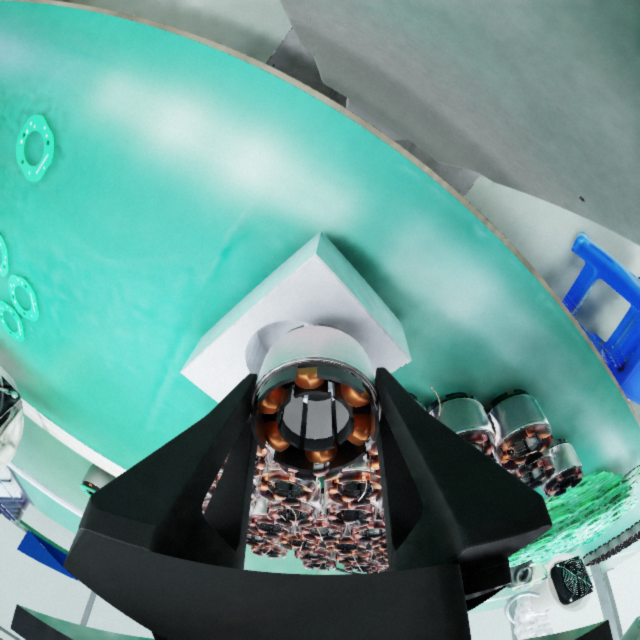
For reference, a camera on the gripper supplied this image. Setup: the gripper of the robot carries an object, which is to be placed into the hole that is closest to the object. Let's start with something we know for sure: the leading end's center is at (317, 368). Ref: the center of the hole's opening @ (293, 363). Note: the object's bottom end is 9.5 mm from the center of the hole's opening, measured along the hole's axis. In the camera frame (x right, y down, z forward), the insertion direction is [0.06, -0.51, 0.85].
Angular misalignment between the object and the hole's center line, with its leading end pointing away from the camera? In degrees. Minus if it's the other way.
12
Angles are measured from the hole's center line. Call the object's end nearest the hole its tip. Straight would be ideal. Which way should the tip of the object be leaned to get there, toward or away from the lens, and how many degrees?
Toward the lens, 12°
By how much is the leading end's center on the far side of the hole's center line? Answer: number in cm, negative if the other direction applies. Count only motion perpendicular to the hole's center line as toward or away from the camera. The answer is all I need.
-0.7
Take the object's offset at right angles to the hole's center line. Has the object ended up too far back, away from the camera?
No
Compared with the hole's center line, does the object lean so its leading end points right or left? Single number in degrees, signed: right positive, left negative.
-1
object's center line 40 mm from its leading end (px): (314, 427)
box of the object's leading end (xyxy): [269, 323, 364, 406]
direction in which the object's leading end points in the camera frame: [0.01, -0.34, 0.94]
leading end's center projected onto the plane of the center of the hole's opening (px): (318, 354)
